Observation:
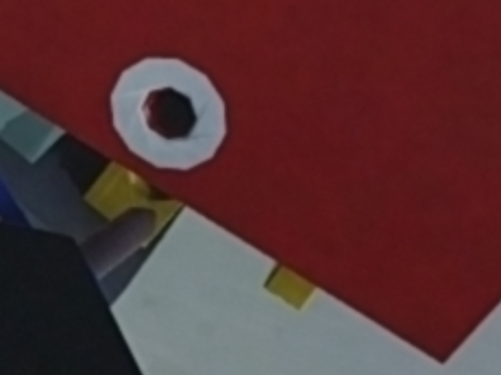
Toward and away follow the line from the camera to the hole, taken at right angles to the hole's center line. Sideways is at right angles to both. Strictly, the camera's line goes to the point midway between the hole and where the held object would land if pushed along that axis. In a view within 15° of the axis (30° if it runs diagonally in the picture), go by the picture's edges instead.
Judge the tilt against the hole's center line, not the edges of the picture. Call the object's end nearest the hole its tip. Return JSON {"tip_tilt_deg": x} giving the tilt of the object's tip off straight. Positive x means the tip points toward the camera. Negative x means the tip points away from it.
{"tip_tilt_deg": -2}
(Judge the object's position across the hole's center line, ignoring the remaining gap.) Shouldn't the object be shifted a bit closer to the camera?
Yes
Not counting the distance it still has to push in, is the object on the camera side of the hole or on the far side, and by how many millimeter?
On the far side, 9 mm.
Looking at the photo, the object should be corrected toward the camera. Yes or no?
Yes
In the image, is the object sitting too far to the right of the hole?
Yes
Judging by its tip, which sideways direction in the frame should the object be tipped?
Left
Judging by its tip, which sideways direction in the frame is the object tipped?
Right
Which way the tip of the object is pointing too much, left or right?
It points too much to the right.
